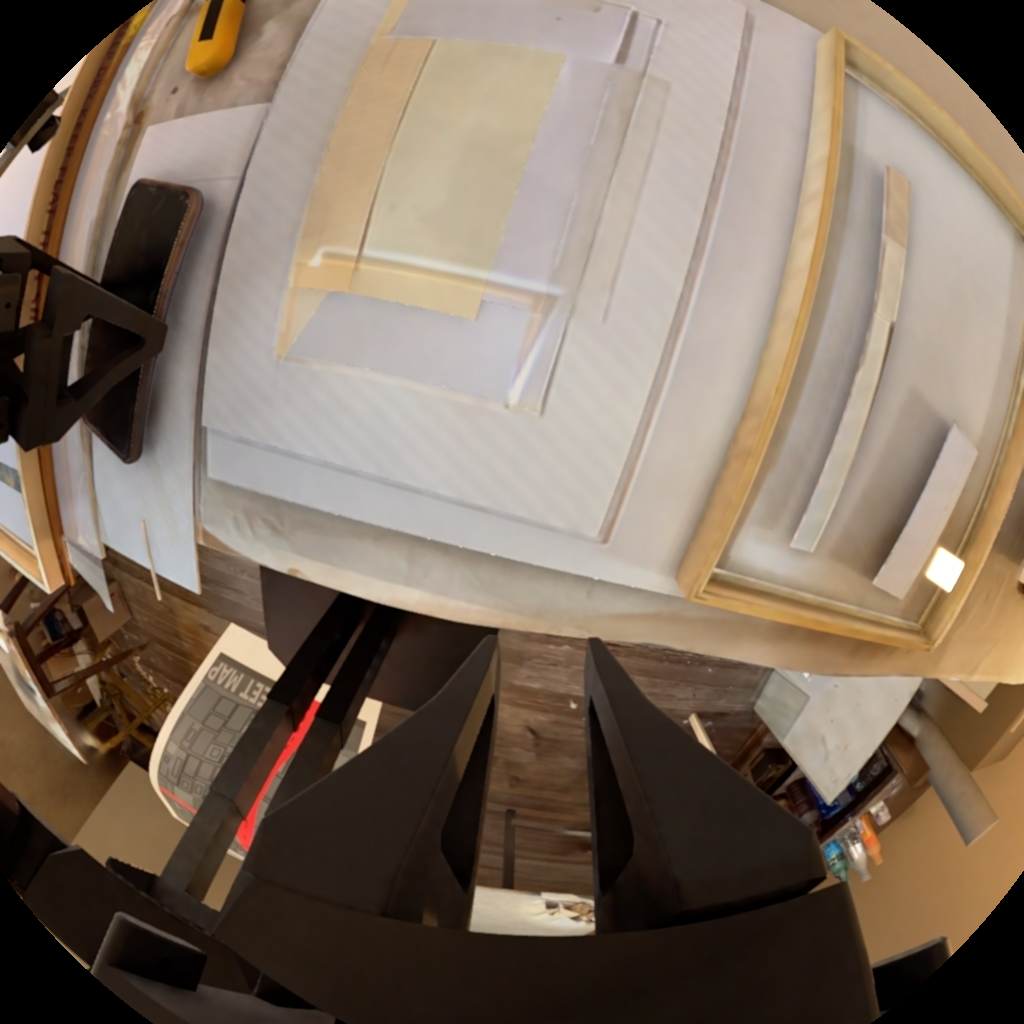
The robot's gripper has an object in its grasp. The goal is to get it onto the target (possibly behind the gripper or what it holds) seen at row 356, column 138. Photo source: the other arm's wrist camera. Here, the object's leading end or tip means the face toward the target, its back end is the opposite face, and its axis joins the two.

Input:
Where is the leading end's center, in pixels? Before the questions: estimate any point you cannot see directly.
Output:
(131, 318)
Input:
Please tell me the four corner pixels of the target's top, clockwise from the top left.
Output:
(143, 126), (273, 101), (200, 599), (101, 542)
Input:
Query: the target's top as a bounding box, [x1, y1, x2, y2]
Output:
[101, 101, 273, 599]
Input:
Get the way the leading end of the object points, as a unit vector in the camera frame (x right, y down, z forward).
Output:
[0.15, -0.33, 0.93]
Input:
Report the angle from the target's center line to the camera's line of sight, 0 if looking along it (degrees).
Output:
52
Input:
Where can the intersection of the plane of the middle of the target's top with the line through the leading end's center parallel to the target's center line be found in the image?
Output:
(138, 318)
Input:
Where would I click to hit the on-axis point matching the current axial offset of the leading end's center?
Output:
(131, 357)
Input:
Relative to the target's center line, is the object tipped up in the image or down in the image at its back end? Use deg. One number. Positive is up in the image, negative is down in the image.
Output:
1
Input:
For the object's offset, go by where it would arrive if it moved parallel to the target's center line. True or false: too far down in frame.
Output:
False
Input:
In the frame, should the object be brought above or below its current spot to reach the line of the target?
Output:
Below
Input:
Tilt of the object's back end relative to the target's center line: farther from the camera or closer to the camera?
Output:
farther
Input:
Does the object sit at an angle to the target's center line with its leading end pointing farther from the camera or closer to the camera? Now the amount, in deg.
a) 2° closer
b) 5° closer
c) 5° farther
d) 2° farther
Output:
b
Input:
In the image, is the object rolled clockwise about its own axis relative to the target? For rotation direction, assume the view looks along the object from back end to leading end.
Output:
yes
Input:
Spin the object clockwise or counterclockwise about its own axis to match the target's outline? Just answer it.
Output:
counterclockwise
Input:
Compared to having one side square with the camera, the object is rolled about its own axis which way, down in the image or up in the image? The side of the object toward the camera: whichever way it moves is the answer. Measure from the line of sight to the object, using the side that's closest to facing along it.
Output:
down
